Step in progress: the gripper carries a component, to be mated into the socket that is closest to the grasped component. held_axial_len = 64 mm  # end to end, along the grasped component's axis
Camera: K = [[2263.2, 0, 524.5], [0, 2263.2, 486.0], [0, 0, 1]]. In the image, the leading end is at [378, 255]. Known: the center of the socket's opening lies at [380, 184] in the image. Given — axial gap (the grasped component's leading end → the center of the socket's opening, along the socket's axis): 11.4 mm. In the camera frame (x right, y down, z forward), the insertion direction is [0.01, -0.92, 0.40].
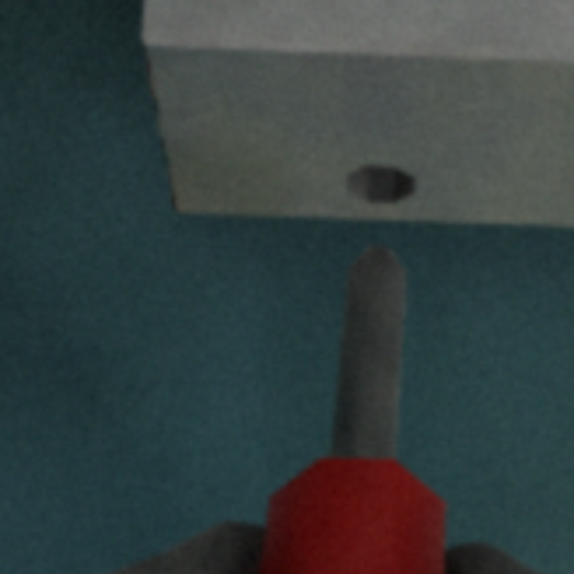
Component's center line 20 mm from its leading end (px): [368, 386]
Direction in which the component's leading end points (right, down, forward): [-0.01, -0.61, 0.79]
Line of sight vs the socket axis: 59 deg
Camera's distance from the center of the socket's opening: 21.2 cm
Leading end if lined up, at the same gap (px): [375, 293]
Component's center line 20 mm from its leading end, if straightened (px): [369, 463]
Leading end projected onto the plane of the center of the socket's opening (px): [383, 144]
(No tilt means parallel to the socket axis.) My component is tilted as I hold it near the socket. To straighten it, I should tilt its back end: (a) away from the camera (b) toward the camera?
a
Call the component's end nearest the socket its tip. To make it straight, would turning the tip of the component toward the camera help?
Yes
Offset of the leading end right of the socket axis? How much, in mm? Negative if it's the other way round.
0.2
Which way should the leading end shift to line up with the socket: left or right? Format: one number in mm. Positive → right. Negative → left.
-0.2
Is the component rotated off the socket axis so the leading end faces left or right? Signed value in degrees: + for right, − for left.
1
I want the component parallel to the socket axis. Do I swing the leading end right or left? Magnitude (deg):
1 deg left
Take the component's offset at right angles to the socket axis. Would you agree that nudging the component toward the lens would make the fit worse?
Yes
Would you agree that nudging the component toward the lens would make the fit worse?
Yes
